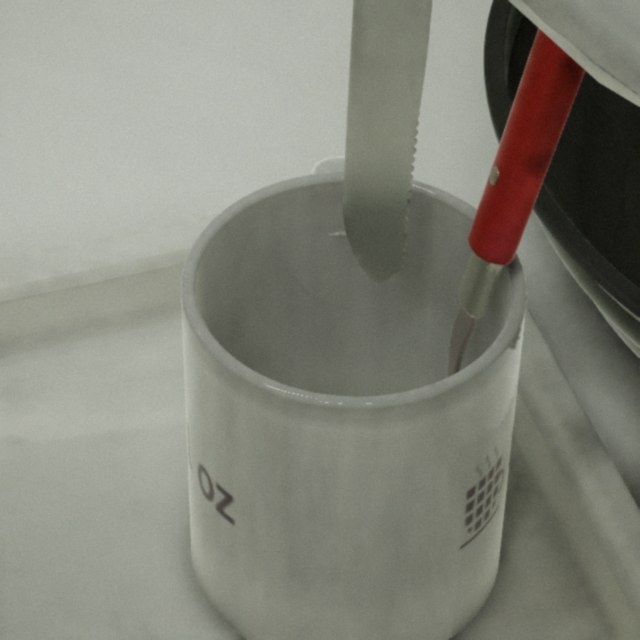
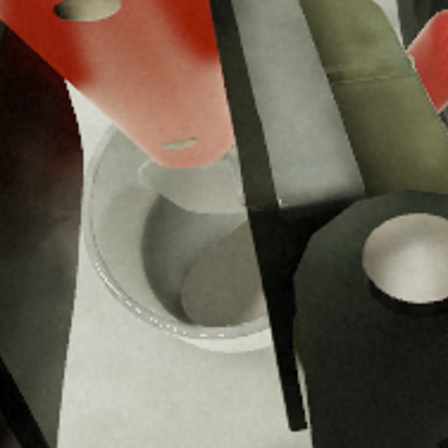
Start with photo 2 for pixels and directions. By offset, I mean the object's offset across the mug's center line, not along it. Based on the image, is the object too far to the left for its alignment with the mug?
No

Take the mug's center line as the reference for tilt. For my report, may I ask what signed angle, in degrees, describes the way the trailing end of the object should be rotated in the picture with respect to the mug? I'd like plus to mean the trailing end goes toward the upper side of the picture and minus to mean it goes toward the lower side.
+5.6°

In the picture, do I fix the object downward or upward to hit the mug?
Fix it upward in the picture.

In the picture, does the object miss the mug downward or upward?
It misses downward in the picture.
